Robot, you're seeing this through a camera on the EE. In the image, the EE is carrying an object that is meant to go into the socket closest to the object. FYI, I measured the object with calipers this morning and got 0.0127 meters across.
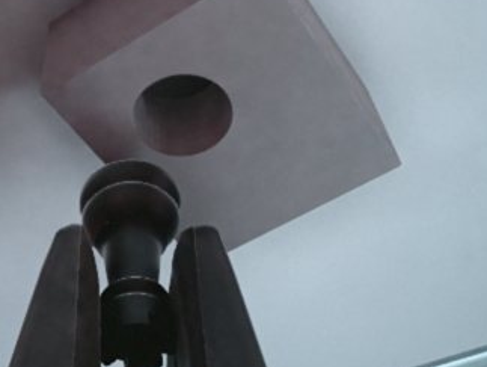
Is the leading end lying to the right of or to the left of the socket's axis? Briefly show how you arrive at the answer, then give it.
Leading end at (129, 195), socket at (182, 116)
Gap along the axis ≈ 8.6 mm
Pushed straight in, it lands at (128, 152)
Its miss has a component of 56.0 px left
Scale that way ≈ 7.47 px/mm
Offset = 56.0 / 7.47 = 7.5 mm
Final answer: left
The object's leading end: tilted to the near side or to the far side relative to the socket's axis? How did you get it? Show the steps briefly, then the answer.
Leading end at (129, 195)
20 mm back along its center line: (135, 327)
If it were straight, that would be at (132, 322)
The difference has a component of 5.6 px to the far side
At about 6.38 px/mm, that's 5.6 / 6.38 = 0.9 mm
Its back end leans asin(0.9 / 20) = 3° that way, so its leading end points to the near side
Final answer: near side
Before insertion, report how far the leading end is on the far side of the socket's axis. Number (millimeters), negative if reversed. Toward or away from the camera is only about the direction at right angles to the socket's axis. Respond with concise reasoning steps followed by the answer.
Leading end at (129, 195), socket at (182, 116)
Gap along the axis ≈ 8.6 mm
Pushed straight in, it lands at (128, 152)
Its miss has a component of 32.3 px to the far side
Scale that way ≈ 5.97 px/mm
Offset = 32.3 / 5.97 = 5.4 mm
Final answer: 5.4
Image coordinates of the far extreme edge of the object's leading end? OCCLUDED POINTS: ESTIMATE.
(133, 230)
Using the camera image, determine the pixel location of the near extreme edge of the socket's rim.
(180, 74)
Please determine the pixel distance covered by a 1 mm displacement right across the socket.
7.6
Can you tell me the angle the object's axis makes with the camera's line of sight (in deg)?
44 deg
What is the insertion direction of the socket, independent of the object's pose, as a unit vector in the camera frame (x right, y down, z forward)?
[-0.03, -0.52, 0.85]
